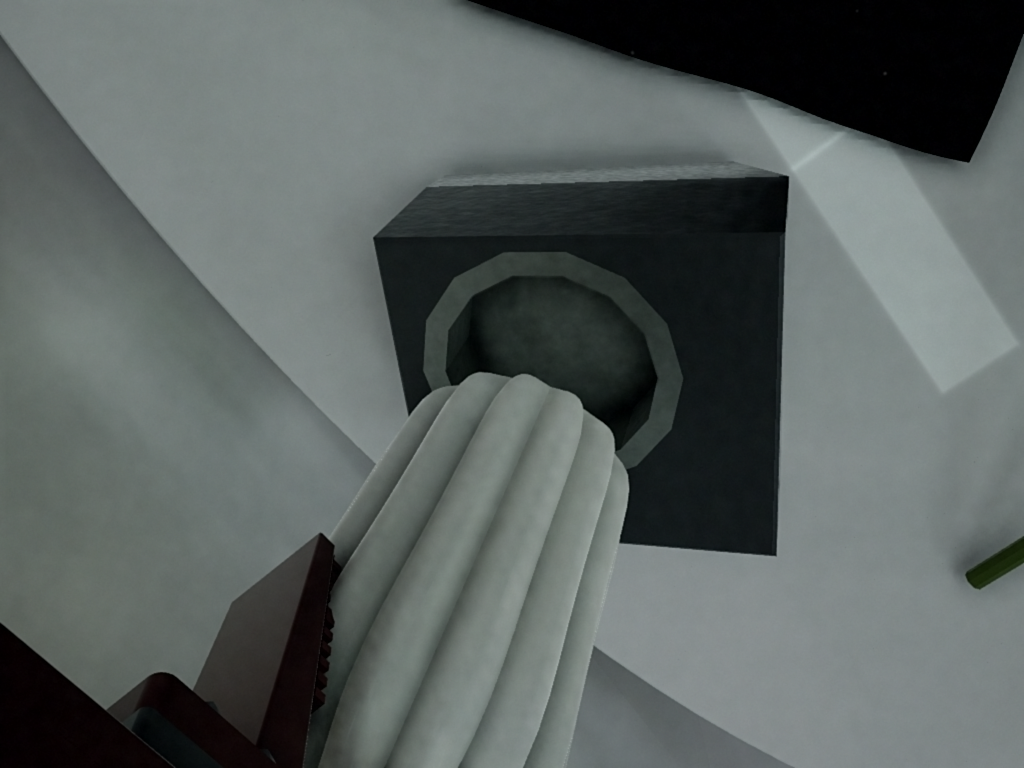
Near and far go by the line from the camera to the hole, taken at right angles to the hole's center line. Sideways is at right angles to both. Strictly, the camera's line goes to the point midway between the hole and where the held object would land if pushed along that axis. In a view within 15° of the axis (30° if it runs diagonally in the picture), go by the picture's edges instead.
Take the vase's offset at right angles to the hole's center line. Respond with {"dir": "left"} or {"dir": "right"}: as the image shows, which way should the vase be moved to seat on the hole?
{"dir": "left"}
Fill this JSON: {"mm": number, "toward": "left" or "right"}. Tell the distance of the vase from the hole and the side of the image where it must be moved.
{"mm": 3, "toward": "left"}
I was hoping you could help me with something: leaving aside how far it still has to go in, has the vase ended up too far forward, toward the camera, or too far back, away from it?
back
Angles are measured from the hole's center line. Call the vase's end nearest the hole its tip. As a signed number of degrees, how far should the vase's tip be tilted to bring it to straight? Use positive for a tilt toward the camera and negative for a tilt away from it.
-4°
